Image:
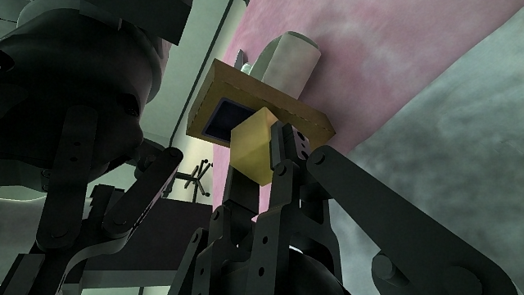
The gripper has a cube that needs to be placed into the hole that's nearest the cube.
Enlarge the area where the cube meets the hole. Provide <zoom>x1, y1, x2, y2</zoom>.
<zoom>170, 40, 360, 230</zoom>
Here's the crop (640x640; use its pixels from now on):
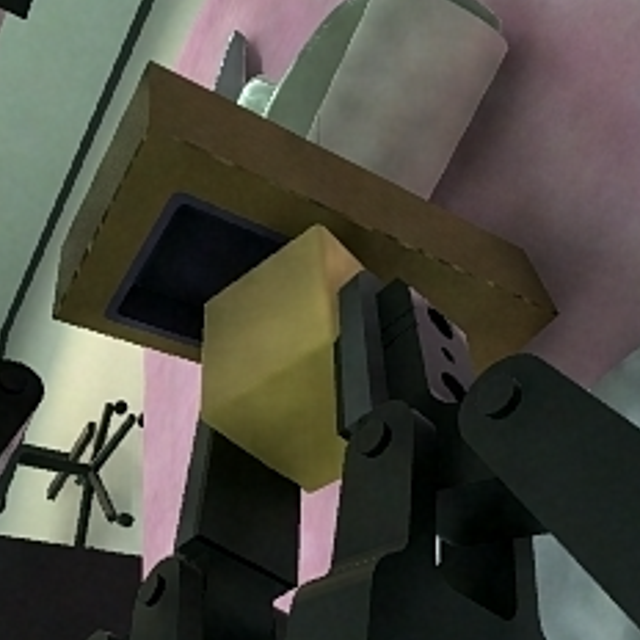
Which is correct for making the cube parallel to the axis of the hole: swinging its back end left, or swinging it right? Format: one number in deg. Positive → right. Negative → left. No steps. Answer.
5
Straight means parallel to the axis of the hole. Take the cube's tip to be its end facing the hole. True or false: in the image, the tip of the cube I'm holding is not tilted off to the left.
True
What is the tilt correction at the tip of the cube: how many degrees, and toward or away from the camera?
4° toward the camera
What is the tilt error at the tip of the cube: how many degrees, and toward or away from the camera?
4° away from the camera
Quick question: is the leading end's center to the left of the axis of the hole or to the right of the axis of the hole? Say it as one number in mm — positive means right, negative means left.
18.2
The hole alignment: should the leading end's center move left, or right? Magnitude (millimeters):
18.2 mm left
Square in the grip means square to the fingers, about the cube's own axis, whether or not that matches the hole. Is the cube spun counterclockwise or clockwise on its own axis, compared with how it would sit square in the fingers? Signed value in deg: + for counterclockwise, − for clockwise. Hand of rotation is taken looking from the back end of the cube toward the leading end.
-7
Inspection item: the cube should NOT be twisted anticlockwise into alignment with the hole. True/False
False
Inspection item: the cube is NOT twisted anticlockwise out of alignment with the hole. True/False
True
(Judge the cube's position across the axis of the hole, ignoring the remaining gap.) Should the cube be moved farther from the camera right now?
No
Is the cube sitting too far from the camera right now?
Yes
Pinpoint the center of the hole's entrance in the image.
(219, 287)
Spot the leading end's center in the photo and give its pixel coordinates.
(308, 308)
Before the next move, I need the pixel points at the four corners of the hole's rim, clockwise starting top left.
(179, 200), (324, 261), (250, 357), (114, 314)
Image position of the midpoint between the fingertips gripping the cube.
(315, 386)
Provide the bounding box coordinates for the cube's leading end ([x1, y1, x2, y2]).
[202, 217, 411, 382]
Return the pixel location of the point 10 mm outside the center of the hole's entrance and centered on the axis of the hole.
(222, 320)
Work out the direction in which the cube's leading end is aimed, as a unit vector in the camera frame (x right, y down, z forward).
[-0.05, -0.69, 0.72]
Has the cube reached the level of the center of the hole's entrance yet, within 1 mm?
No
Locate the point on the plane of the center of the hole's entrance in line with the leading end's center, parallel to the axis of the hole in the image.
(304, 289)
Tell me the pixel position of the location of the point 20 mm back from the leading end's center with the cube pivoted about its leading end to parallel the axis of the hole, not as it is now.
(323, 378)
